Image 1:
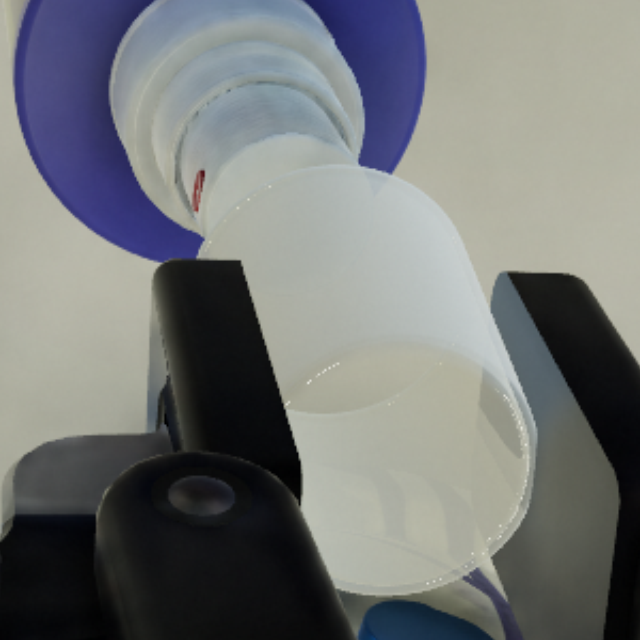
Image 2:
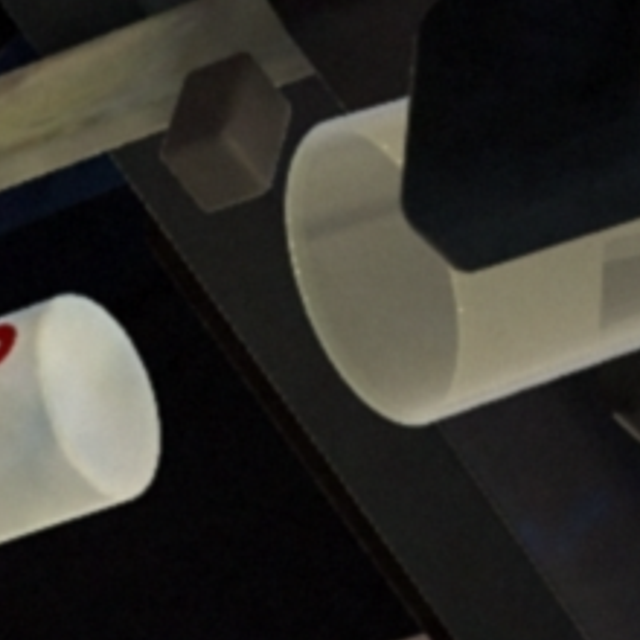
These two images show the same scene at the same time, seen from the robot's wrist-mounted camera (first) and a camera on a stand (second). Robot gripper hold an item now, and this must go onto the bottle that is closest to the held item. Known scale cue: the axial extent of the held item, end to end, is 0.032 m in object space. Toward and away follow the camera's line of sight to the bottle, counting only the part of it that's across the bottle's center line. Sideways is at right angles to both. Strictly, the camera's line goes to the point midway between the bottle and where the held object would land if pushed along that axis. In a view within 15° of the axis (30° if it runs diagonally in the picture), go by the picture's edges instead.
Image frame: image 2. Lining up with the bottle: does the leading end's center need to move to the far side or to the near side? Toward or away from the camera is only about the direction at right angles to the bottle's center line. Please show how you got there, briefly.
Image 2: leading end at (375, 272), bottle at (103, 394)
Image 1: leading end at (329, 295), bottle at (289, 217)
Let g be the gap along the axis, d the offset away from image 2's camera, and s the offset downward in image 2
s ≈ -2.0 mm
In image 2 it looks 22.9 mm out along the axis: 0.86 g + 0.5 d = 22.9
In image 1 it looks 0.4 mm across the axis (right is positive): 0.96 d + 0.28 s = 0.4
Solving: g = 26.0 mm, d = 1.0 mm
So: near side
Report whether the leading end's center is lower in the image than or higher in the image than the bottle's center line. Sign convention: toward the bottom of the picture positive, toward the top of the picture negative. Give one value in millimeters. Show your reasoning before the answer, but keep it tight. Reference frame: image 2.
Leading end at (375, 272), bottle at (103, 394)
Gap along the axis ≈ 26.0 mm
Pushed straight on, it lands at (100, 369)
Its miss has a component of 24.8 px toward the top of the picture
Scale that way ≈ 12.46 px/mm
Offset = 24.8 / 12.46 = 2.0 mm
So: -2.0
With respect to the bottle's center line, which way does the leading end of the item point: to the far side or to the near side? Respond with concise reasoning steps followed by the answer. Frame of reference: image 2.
Leading end at (375, 272)
10 mm back along its center line: (487, 236)
If it were straight, that would be at (488, 232)
The difference has a component of 2.6 px to the near side
At about 5.52 px/mm, that's 2.6 / 5.52 = 0.5 mm
Its back end leans asin(0.5 / 10) = 3° that way, so its leading end points to the far side
So: far side
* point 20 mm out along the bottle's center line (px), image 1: (323, 292)
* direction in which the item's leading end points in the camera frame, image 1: [0.02, -0.33, 0.94]
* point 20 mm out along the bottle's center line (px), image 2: (313, 321)
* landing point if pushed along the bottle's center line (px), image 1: (283, 197)
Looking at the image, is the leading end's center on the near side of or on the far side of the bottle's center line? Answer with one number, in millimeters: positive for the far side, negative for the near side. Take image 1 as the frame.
-2.2
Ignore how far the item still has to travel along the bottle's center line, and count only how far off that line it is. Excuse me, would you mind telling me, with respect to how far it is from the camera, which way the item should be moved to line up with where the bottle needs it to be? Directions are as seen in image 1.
Farther from the camera
